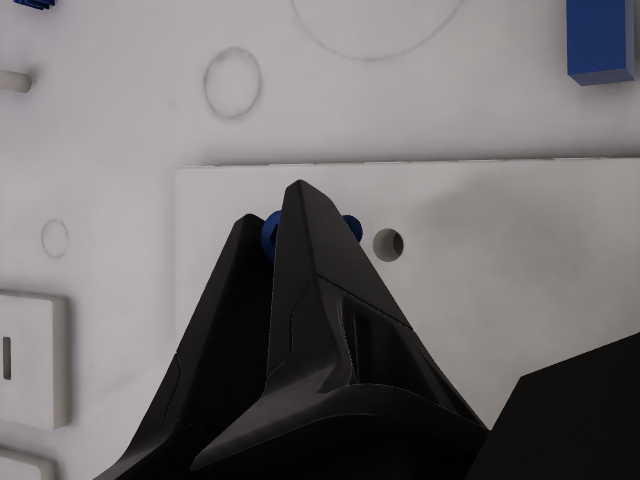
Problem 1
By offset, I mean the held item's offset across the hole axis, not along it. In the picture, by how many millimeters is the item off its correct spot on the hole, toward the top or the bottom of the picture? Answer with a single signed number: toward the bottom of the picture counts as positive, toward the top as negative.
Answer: -4.5 mm
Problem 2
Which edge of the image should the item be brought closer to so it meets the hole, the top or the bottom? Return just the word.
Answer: bottom
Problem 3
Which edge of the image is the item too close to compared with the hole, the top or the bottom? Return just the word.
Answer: top
